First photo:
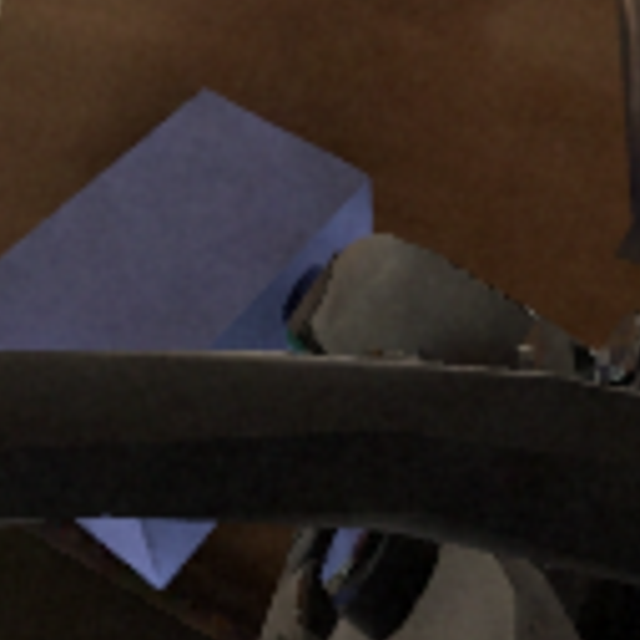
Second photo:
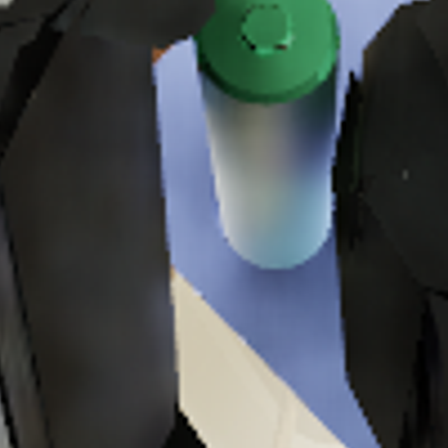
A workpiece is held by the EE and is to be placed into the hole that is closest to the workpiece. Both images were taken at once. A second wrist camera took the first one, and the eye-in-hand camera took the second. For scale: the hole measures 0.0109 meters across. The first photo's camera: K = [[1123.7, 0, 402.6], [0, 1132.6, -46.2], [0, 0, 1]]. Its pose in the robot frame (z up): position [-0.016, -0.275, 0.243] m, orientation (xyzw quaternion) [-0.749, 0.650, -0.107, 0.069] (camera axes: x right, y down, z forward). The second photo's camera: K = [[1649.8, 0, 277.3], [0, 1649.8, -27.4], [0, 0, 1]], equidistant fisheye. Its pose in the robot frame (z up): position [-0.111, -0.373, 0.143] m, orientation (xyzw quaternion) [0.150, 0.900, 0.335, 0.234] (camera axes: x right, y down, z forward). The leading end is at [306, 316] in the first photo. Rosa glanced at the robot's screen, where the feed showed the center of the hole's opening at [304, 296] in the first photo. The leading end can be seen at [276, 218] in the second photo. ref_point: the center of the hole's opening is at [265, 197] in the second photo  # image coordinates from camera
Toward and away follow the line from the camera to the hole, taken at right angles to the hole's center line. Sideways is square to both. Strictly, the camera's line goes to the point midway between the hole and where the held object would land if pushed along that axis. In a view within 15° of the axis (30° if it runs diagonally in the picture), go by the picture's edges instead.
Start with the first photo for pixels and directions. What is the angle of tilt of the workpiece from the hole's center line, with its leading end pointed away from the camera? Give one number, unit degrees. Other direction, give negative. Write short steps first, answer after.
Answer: Leading end at [306, 316]
10 mm back along its center line: [352, 359]
If it were straight, that would be at [356, 347]
The difference has a component of 3.1 px farther from the camera
At about 2.42 px/mm, that's 3.1 / 2.42 = 1.3 mm
Its rear end leans asin(1.3 / 10) = 7° that way, so its leading end points closer to the camera
=> -7
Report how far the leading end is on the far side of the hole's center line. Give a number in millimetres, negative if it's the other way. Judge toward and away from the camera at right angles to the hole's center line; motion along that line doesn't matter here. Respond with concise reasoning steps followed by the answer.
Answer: The first photo: leading end at [306, 316], hole at [304, 296]
The second photo: leading end at [276, 218], hole at [265, 197]
Let g be the gap along the axis, d the offset away from the first photo's camera, and s the offset downward in the first photo
s ≈ 2.5 mm
In the first photo it looks 1.7 mm out along the axis: 0.91 g + 0.42 d = 1.7
In the second photo it looks -0.6 mm across the axis (right is positive): 0.88 d + 0.48 s = -0.6
Solving: g = 2.8 mm, d = -2.0 mm
=> -2.0
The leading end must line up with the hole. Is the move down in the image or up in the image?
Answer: Up
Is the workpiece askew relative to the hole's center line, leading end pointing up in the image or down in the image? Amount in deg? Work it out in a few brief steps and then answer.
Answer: Leading end at [306, 316]
10 mm back along its center line: [352, 359]
If it were straight, that would be at [356, 347]
The difference has a component of 12.3 px down in the image
At about 6.89 px/mm, that's 12.3 / 6.89 = 1.8 mm
Its rear end leans asin(1.8 / 10) = 10° that way, so its leading end points up in the image
=> Up, 10 degrees
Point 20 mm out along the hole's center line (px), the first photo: [406, 358]
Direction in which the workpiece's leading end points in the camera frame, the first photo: [-0.75, -0.53, 0.41]
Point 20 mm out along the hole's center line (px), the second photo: [210, 142]
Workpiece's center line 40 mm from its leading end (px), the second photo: [267, 55]
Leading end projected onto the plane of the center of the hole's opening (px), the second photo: [283, 225]
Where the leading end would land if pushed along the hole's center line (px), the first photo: [291, 307]
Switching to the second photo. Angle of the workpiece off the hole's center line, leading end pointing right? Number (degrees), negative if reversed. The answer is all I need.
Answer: -12
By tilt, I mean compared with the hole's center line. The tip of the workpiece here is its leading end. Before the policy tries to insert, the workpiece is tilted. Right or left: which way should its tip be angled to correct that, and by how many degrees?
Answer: Right, 12 degrees
